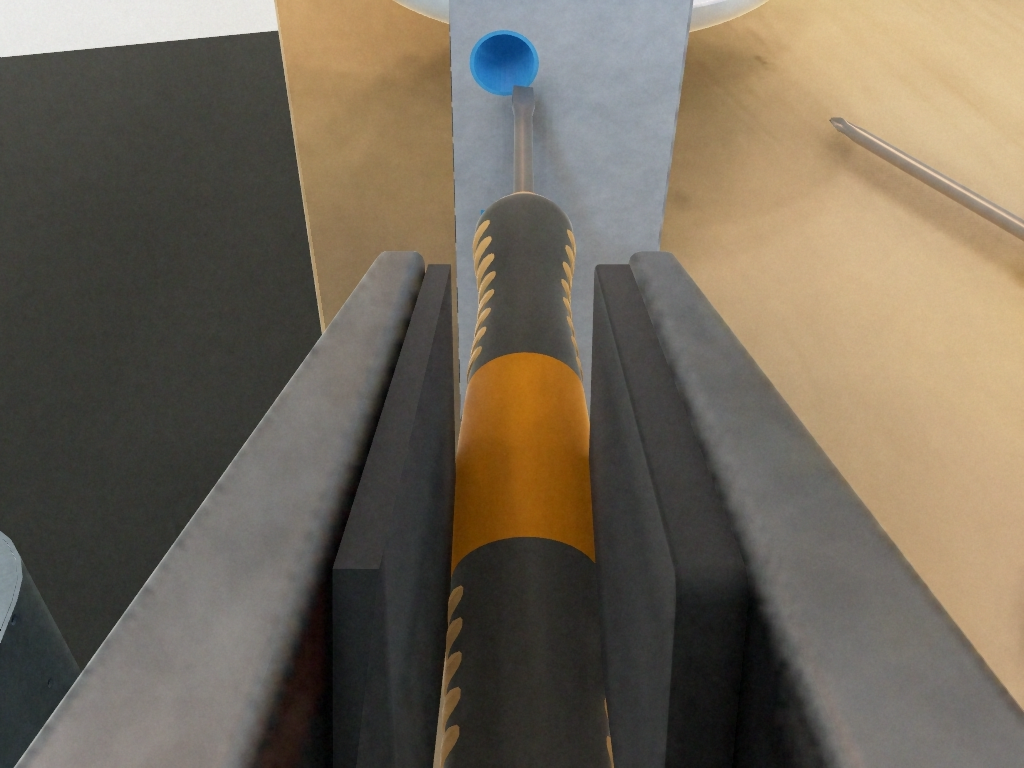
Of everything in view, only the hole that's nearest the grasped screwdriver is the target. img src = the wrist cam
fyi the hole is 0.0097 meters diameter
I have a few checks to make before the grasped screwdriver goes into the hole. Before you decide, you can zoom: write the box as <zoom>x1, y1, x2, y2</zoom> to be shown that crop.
<zoom>400, 0, 620, 220</zoom>
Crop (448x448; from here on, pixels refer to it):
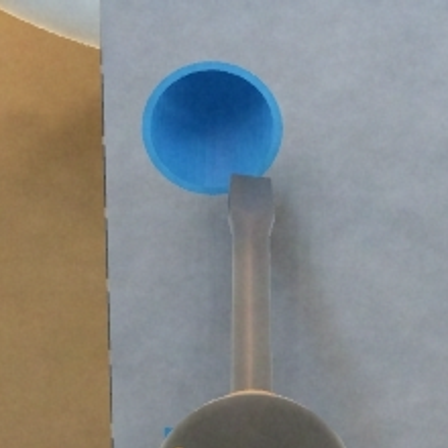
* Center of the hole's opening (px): (212, 129)
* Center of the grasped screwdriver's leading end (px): (250, 179)
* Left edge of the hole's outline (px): (150, 128)
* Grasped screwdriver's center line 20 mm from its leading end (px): (252, 307)
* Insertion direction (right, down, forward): [0.01, -0.68, 0.73]
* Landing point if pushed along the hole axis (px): (250, 160)
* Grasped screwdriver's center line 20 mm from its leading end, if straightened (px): (249, 311)
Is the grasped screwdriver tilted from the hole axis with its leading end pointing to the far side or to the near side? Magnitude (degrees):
0.9° to the far side
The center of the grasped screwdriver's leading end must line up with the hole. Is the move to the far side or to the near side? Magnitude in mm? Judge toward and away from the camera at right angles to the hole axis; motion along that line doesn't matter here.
2.5 mm to the near side
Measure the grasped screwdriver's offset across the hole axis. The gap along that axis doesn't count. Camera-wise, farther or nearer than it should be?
Farther
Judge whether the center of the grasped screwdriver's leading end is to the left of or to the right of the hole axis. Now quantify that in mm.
3.1 mm right
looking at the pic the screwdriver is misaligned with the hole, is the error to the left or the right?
to the right
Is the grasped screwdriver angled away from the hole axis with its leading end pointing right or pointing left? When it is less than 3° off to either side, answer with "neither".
neither
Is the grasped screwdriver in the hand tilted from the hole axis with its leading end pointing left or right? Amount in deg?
0.5° left
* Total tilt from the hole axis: 1.1°
